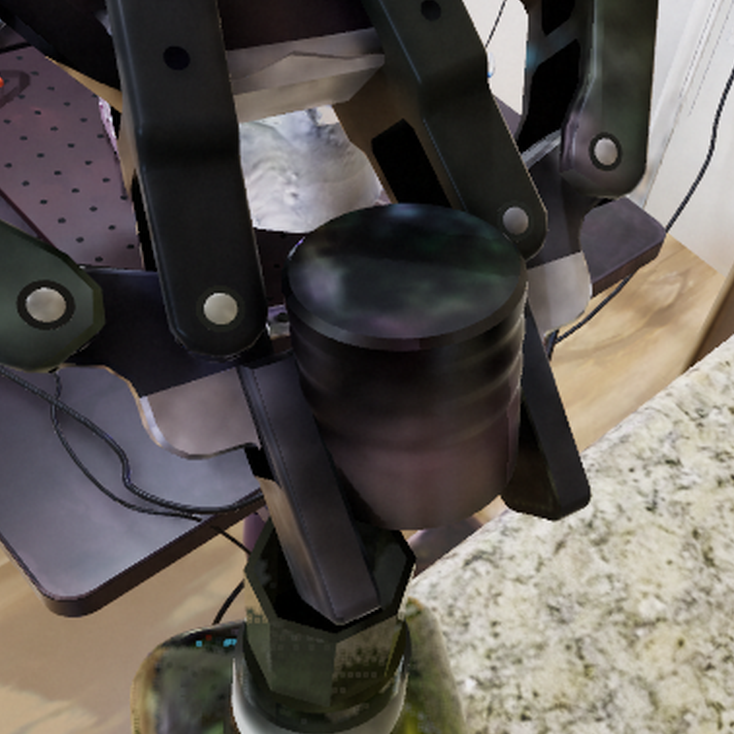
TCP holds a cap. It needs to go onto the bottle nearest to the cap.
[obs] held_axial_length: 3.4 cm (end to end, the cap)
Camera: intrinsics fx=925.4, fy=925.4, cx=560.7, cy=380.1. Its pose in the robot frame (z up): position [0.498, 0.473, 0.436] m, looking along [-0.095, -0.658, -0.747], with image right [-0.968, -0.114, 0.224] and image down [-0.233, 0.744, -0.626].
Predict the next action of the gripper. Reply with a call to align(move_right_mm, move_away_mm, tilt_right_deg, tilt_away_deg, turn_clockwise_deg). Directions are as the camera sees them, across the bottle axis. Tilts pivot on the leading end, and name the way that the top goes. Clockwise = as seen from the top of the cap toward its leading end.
align(-10.0, -12.6, 9, -7, 0)
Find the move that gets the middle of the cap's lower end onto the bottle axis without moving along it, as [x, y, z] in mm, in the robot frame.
[8.3, 13.8, 0.0]
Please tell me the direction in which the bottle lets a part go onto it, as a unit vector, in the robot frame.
[0.00, 0.00, -1.00]
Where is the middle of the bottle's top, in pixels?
(332, 564)
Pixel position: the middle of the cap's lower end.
(415, 449)
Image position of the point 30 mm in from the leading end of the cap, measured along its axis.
(406, 291)
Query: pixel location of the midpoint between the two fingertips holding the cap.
(450, 551)
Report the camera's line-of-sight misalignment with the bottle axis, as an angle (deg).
28 degrees
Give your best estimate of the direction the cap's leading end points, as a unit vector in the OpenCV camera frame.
[-0.07, 0.73, 0.68]
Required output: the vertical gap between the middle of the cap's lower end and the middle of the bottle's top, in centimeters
1.48 cm
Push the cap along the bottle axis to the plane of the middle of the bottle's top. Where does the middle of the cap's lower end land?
(405, 501)
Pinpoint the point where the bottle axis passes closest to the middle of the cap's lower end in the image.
(336, 513)
